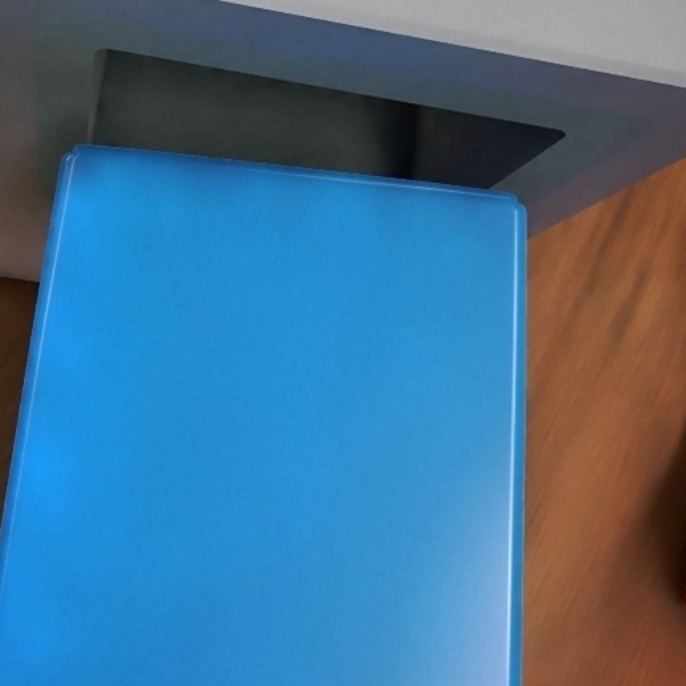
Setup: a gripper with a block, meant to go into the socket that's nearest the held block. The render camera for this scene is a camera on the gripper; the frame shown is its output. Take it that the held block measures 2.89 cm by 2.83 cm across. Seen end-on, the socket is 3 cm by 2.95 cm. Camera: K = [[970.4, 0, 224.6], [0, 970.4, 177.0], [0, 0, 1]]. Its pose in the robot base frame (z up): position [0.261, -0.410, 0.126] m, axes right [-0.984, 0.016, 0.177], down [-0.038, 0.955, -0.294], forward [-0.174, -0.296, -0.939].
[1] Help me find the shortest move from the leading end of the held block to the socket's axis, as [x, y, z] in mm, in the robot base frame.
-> [-0.3, 0.0, 0.5]
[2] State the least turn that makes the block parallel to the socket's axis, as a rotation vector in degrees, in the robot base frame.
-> [2, 0, -1]
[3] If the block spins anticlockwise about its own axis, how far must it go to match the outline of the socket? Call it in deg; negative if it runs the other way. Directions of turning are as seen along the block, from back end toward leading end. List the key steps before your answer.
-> Across its leading end, its midline runs from (82, 196) to (464, 240)
Matched to the socket, that would run from (82, 191) to (457, 244)
So it's rolled about 6° anticlockwise
So: -6
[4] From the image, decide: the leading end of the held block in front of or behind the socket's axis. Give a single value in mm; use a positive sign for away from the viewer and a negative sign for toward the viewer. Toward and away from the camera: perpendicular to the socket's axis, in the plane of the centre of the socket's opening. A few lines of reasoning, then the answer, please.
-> Leading end at (274, 218), socket at (285, 167)
Gap along the axis ≈ 3.9 mm
Pushed straight in, it lands at (279, 168)
Its miss has a component of 2.0 px away from the viewer
Scale that way ≈ 4.47 px/mm
Offset = 2.0 / 4.47 = 0.4 mm
So: 0.4
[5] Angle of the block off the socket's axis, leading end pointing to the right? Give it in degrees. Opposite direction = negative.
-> -1
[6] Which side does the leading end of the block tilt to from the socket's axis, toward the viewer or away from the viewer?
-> Toward
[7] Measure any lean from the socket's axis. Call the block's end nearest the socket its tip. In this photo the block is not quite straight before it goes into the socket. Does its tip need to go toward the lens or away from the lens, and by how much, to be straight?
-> Away from the lens, 3°
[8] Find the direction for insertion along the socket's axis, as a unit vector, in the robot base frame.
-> [-0.13, -0.99, 0.00]
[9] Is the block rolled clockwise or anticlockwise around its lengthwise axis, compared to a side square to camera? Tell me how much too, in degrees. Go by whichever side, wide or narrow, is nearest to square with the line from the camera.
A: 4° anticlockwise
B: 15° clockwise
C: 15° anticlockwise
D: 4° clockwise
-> D
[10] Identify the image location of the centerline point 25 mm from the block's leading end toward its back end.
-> (240, 583)
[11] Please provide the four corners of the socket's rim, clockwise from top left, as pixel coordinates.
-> (95, 46), (573, 131), (407, 244), (82, 192)
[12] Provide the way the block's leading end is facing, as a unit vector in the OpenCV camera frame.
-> [0.10, -0.96, 0.28]
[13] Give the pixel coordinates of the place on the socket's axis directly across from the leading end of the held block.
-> (280, 217)
